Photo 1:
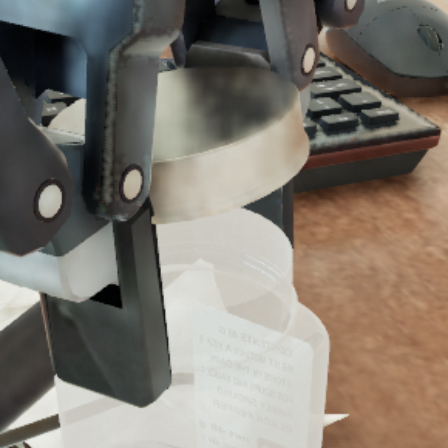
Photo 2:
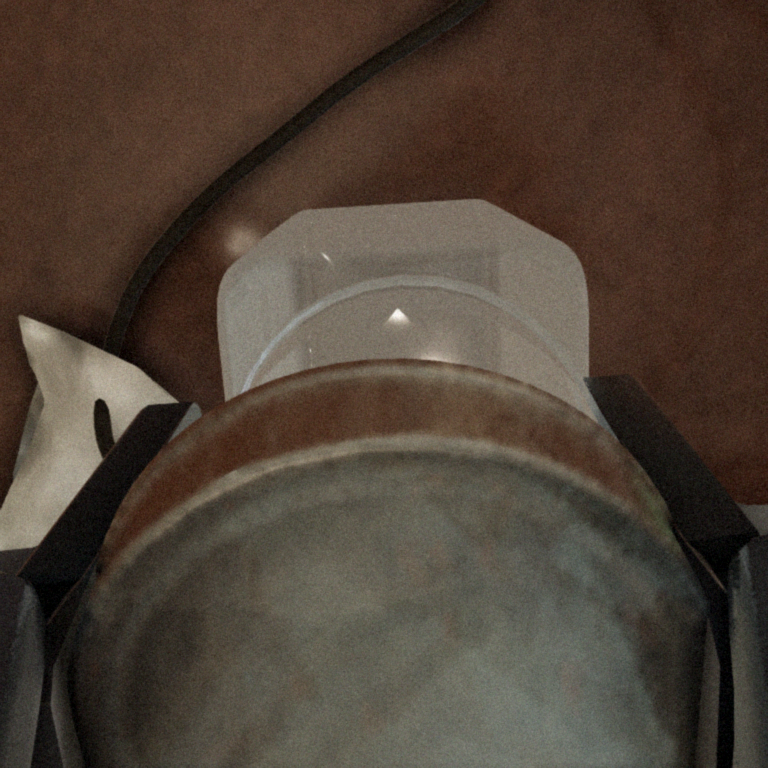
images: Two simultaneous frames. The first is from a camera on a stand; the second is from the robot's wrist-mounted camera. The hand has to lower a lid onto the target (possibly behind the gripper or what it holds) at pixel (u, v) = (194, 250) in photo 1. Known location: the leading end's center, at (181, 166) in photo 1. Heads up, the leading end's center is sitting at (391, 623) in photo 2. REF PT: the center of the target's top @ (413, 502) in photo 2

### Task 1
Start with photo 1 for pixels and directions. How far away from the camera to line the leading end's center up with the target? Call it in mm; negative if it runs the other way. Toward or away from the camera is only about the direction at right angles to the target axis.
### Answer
-4

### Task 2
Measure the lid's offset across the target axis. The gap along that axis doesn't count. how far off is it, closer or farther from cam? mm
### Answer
farther, 4 mm

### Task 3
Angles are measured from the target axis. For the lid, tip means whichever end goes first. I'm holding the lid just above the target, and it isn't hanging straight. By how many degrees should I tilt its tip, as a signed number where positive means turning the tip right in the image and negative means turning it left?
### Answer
-10°

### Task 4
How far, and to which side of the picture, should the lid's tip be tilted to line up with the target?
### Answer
10° to the left

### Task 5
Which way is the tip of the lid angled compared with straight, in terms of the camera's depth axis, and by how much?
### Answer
Toward the camera, 5°

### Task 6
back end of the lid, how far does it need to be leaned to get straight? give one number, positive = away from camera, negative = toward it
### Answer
-5°
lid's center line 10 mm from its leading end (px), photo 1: (171, 112)
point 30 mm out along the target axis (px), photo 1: (194, 94)
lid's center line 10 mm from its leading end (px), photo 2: (393, 722)
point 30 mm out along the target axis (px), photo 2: (417, 690)
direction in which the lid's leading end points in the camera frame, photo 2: [-0.01, -0.43, 0.90]
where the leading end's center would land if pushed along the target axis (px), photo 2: (393, 542)
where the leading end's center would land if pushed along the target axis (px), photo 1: (182, 239)
